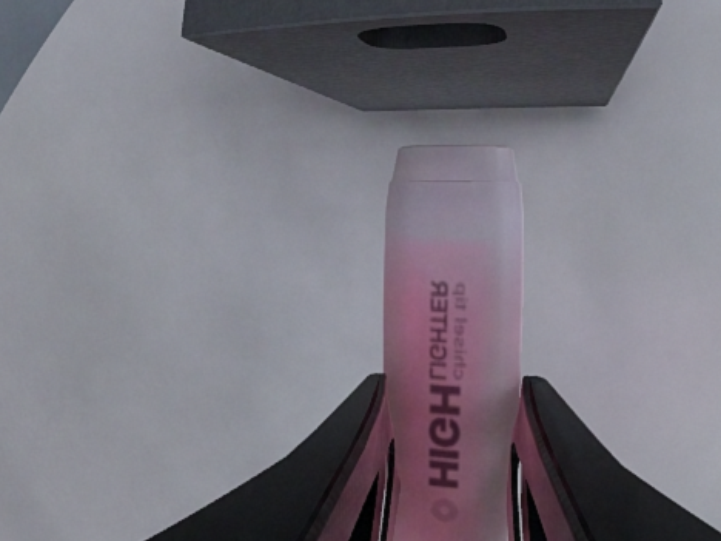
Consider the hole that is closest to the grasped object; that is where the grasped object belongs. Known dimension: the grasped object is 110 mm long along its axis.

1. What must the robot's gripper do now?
Move the grasped object 4.3 mm left and 1.6 mm toward the camera. Then slide it straight in.
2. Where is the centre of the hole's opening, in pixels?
(432, 36)
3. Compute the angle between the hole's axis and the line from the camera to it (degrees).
74°
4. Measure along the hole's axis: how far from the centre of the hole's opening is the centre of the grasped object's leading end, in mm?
19.5 mm
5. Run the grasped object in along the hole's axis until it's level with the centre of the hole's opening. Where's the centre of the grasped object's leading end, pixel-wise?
(455, 39)
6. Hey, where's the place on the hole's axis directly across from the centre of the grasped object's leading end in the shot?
(431, 146)
